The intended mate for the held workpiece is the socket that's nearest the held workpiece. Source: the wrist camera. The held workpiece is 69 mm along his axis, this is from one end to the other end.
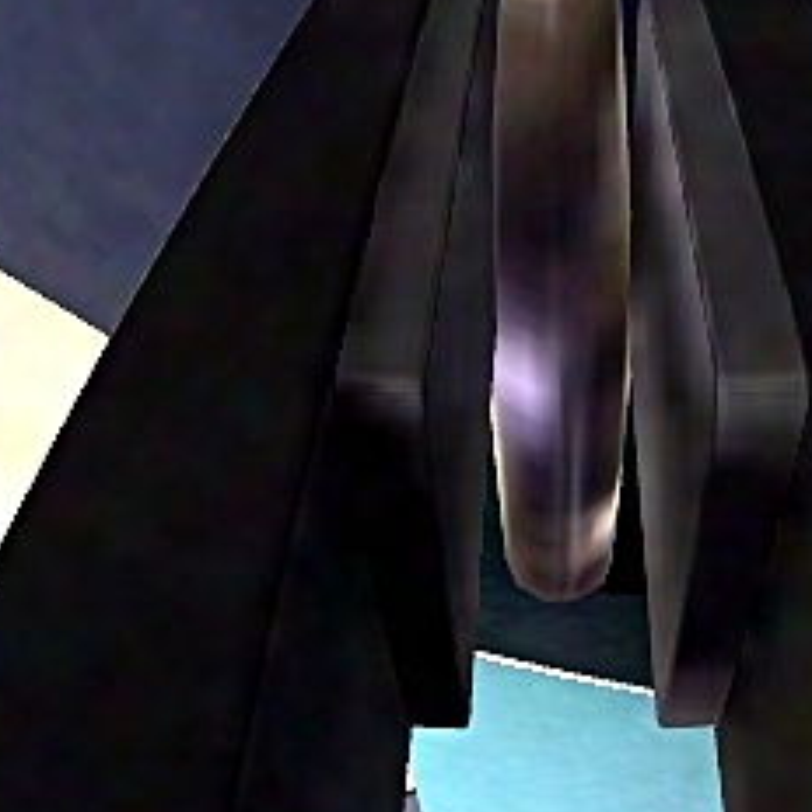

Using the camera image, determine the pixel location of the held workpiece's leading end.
[559, 558]
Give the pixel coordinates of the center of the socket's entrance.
[624, 546]
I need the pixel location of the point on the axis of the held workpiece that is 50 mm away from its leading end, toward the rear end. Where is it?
[559, 170]
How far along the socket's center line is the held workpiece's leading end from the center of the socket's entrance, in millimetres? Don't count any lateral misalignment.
1 mm
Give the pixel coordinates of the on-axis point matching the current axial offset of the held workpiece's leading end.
[624, 539]
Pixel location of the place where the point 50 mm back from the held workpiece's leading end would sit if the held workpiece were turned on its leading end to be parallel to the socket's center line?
[560, 117]
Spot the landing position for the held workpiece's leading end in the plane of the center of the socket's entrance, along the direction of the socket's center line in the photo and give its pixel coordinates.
[559, 565]
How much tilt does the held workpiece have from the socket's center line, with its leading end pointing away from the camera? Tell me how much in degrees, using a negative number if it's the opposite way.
8
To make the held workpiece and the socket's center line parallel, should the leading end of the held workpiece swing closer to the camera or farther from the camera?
closer
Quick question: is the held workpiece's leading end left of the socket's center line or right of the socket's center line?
left
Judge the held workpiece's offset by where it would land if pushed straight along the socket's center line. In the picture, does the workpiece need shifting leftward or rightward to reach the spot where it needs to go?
It needs shifting rightward.
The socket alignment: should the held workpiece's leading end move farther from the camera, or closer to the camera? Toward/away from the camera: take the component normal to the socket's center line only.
farther
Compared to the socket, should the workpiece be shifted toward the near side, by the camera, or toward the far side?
Toward the far side, 3 mm.
